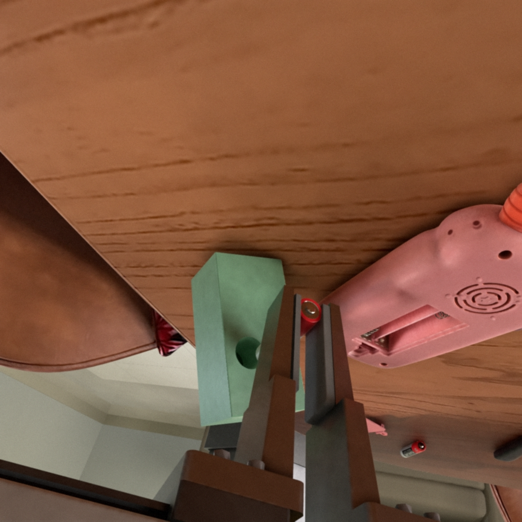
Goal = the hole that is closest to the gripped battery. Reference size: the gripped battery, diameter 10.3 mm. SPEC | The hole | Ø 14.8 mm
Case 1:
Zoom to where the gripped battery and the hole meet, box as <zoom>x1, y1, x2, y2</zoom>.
<zoom>210, 310, 310, 410</zoom>
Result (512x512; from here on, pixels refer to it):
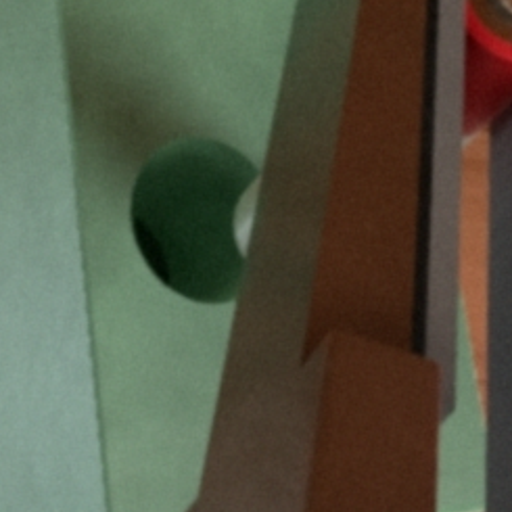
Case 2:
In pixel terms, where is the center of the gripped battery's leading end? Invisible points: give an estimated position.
(285, 234)
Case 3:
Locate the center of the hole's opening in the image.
(206, 219)
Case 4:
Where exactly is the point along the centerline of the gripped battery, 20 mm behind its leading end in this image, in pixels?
(379, 137)
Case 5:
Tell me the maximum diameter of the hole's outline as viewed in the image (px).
171
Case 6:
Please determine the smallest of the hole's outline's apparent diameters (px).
144
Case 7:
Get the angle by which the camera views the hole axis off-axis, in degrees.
31
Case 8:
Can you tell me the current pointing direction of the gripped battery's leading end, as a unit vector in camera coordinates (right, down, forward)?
[-0.37, 0.57, 0.73]
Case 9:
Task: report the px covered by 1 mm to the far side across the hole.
9.8
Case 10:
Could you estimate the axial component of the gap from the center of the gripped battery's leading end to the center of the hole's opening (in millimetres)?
3.5
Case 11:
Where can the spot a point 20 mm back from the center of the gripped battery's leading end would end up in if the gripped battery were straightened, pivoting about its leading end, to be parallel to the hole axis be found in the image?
(406, 173)
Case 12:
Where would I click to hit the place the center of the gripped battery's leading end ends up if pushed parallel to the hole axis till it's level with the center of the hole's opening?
(266, 244)
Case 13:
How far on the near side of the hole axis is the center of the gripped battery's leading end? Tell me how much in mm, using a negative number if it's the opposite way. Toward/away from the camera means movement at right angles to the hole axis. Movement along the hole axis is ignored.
-4.4
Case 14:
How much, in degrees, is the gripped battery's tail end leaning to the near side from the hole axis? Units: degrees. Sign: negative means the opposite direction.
1
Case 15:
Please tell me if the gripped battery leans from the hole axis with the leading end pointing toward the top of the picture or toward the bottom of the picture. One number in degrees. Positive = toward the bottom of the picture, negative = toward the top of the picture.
10
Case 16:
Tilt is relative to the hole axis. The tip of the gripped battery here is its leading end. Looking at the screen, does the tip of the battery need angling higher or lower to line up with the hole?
Higher
